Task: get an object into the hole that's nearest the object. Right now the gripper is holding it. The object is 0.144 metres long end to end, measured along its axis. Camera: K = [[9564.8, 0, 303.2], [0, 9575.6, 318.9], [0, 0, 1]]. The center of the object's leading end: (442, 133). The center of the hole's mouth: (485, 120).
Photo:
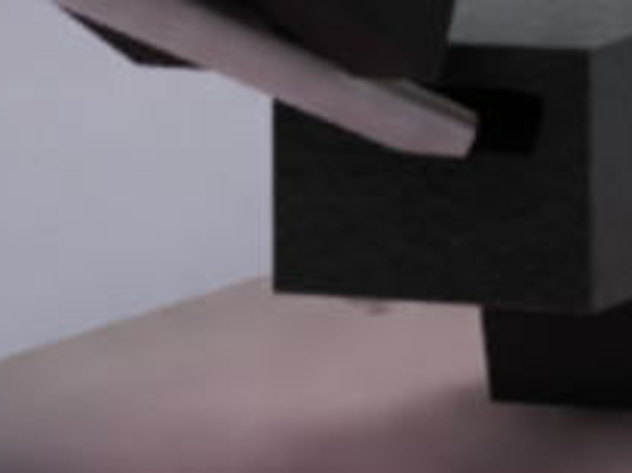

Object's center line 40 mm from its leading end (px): (216, 33)
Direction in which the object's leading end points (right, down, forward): [0.40, 0.15, 0.90]
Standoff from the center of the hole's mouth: 6.4 mm
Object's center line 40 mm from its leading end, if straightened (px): (211, 208)
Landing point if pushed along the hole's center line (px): (476, 122)
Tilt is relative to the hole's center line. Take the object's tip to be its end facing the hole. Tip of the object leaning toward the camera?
No
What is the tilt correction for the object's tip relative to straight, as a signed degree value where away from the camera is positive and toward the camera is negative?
-5°
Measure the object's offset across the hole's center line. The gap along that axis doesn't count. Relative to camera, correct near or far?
Near
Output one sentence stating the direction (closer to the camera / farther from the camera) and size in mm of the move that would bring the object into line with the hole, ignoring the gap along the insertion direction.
Move it 0.7 mm closer to the camera.
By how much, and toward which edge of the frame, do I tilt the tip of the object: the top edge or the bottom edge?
17° toward the top edge
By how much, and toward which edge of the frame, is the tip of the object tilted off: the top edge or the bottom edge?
17° toward the bottom edge
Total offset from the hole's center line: 0.7 mm
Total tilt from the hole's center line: 17°
